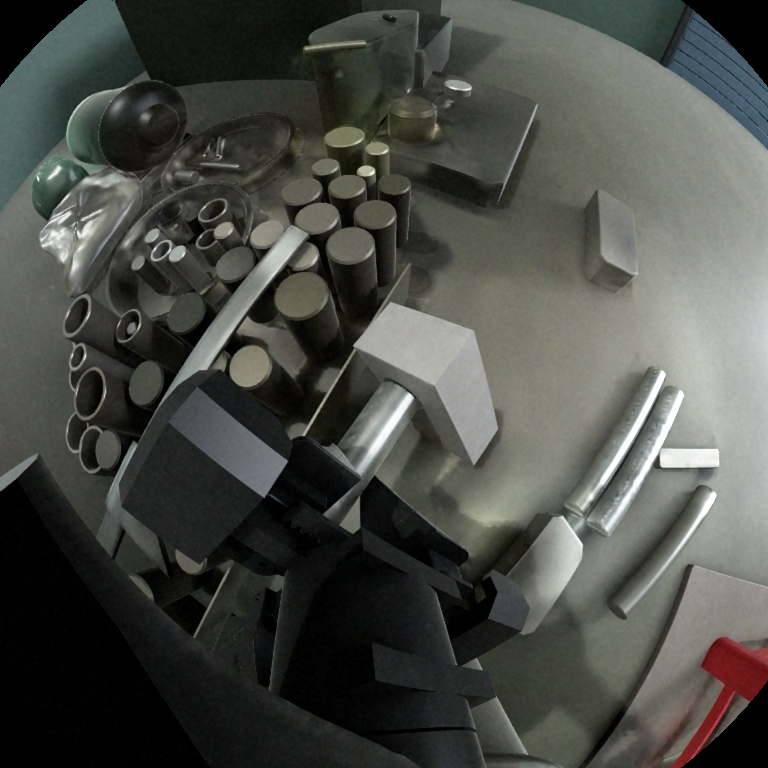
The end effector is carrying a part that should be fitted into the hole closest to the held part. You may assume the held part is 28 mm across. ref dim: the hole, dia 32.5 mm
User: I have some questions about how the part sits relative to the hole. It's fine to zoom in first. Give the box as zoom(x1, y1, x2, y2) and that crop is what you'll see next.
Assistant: zoom(310, 330, 470, 490)
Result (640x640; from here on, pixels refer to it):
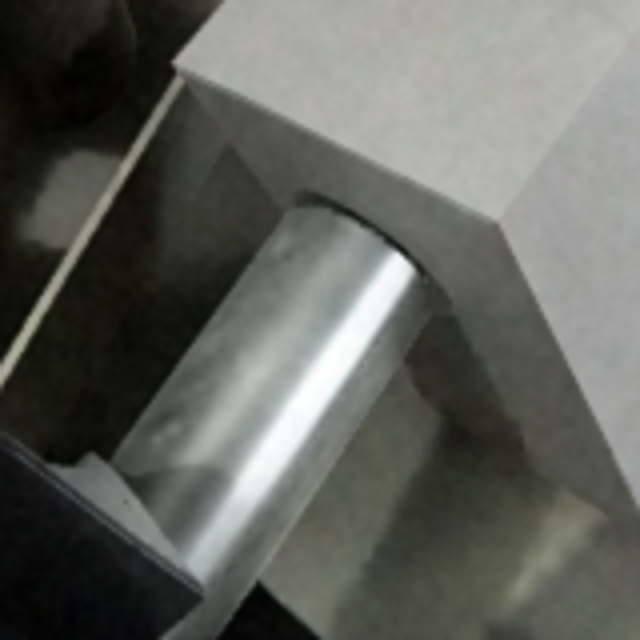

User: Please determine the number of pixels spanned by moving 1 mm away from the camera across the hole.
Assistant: 1.4

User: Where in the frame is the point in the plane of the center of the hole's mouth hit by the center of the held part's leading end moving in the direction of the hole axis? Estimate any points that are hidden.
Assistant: [371, 246]

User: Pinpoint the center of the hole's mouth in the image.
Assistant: [372, 253]

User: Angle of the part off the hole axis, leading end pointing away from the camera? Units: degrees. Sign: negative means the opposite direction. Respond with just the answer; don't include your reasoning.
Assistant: 8

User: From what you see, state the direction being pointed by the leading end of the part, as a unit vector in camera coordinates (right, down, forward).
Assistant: [0.54, -0.76, 0.35]

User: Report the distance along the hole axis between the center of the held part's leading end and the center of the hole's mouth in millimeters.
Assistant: 2.4 mm

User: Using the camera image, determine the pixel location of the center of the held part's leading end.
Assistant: [362, 258]

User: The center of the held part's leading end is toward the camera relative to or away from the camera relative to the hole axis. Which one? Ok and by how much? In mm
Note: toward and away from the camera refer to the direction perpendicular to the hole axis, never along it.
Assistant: Unclear from this view: somewhere between 11.0 mm toward and 2.0 mm away. I'd look again from closer, or from another side.
